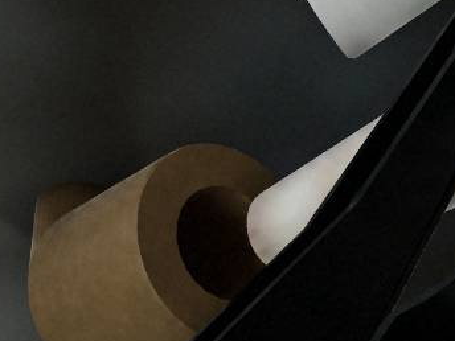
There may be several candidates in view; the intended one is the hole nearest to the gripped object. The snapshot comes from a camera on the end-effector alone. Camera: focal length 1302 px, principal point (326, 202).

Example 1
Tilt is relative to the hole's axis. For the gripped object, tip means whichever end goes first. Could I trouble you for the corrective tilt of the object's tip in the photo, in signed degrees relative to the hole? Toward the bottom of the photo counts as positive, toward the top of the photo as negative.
-3°
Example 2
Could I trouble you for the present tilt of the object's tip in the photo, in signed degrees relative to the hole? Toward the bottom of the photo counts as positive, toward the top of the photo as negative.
+3°
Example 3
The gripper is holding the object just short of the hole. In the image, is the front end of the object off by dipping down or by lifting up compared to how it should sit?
down
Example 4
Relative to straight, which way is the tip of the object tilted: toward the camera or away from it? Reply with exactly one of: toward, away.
toward
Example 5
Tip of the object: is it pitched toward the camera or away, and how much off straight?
Toward, 3°
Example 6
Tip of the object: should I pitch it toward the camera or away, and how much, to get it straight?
Away, 3°
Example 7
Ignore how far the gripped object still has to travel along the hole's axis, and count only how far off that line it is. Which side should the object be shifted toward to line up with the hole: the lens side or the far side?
the lens side
